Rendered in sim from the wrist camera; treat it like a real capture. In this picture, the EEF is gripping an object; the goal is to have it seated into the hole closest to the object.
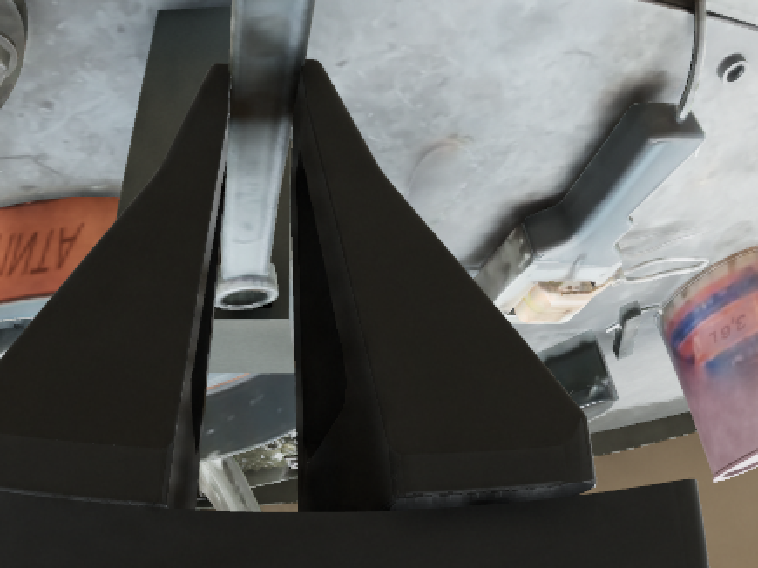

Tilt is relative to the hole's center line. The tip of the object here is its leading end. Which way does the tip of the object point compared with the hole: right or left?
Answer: Left
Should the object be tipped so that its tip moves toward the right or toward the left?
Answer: Its tip should move toward the right.
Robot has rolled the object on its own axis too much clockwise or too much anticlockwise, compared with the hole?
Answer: anticlockwise
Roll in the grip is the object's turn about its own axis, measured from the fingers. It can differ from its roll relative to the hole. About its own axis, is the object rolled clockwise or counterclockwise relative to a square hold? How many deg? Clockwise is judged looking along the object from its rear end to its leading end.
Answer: Counterclockwise, 7.9°
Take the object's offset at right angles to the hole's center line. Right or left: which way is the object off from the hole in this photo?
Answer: It's off to the right.
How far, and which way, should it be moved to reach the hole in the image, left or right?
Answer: 1.1 mm left
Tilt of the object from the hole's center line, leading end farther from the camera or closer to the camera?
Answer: Farther
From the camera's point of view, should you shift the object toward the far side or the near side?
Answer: The far side
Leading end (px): [242, 295]
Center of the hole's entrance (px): [237, 293]
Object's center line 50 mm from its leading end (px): [250, 227]
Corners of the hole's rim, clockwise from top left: [205, 277], [272, 277], [272, 308], [202, 308]
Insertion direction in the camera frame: [0.08, 0.64, 0.76]
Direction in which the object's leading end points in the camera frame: [-0.06, 0.50, 0.86]
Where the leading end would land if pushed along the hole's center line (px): [243, 302]
